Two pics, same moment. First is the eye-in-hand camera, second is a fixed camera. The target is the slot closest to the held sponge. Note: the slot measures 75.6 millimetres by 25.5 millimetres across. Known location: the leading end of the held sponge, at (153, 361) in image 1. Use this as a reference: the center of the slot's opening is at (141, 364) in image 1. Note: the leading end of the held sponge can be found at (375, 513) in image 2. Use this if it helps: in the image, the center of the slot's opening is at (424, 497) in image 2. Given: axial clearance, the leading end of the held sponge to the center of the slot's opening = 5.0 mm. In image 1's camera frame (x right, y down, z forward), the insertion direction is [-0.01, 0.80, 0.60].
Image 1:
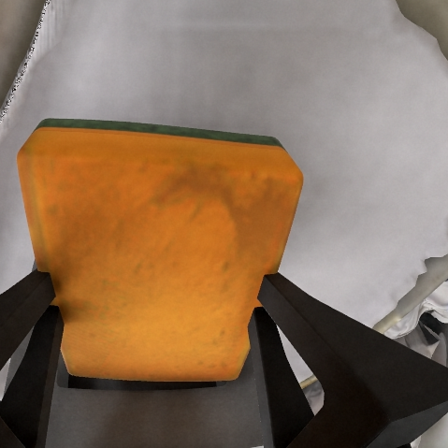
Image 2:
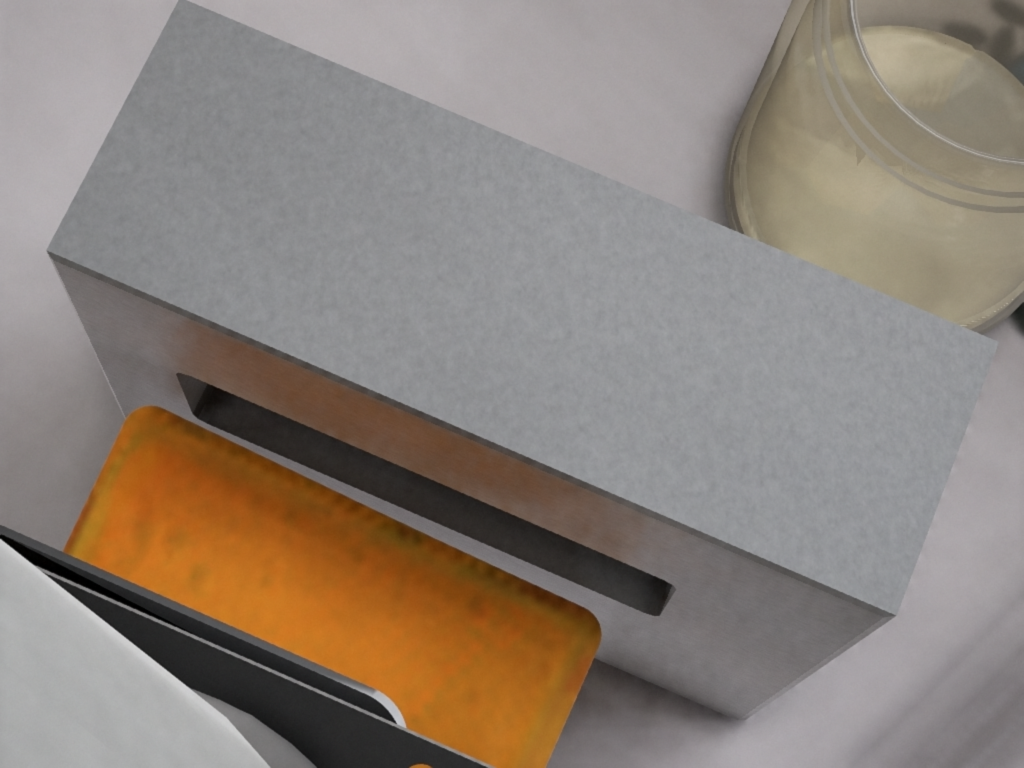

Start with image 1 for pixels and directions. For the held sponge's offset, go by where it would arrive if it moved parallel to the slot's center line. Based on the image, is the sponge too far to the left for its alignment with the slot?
No
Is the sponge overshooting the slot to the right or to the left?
right
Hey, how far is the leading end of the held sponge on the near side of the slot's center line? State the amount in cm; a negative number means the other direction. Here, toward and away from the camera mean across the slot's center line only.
0.06
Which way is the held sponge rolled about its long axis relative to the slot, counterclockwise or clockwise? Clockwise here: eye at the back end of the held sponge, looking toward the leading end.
clockwise
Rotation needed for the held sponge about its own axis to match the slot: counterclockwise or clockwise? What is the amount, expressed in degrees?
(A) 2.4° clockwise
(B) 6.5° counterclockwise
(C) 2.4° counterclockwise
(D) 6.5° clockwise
C
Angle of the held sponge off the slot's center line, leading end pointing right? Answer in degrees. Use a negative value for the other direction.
-1.3
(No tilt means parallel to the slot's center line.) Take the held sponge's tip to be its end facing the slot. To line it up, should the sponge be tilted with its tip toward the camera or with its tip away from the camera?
Tilt it 6.1° with its tip away from the camera.
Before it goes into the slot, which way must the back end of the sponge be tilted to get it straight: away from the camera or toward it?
The back end must be tilted 6.1° toward the camera.
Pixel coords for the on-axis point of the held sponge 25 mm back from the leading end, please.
(155, 330)
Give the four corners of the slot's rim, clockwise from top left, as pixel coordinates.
(61, 338), (220, 337), (228, 386), (54, 387)
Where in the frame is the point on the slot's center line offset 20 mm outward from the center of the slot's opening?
(140, 345)
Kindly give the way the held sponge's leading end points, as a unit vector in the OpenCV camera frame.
[-0.03, 0.86, 0.51]
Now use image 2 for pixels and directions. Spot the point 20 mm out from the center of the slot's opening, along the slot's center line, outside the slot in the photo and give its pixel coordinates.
(366, 625)
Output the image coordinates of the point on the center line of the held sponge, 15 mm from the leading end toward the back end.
(329, 609)
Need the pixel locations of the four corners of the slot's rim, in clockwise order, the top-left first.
(174, 368), (681, 587), (657, 618), (191, 416)
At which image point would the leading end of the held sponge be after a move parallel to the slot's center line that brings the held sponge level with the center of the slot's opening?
(389, 481)
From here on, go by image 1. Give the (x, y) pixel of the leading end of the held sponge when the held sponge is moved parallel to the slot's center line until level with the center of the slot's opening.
(153, 365)
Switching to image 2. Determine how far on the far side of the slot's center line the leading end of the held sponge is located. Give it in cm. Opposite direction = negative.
-0.02
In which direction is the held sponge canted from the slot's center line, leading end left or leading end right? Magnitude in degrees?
right, 0.8°
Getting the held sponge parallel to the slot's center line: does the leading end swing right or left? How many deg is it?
left, 0.8°
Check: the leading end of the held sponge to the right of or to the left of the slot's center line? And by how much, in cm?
left, 0.54 cm
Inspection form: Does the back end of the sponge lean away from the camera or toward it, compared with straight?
The back end leans 6.2° away from the camera.
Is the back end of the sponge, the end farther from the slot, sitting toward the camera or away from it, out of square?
Away from it
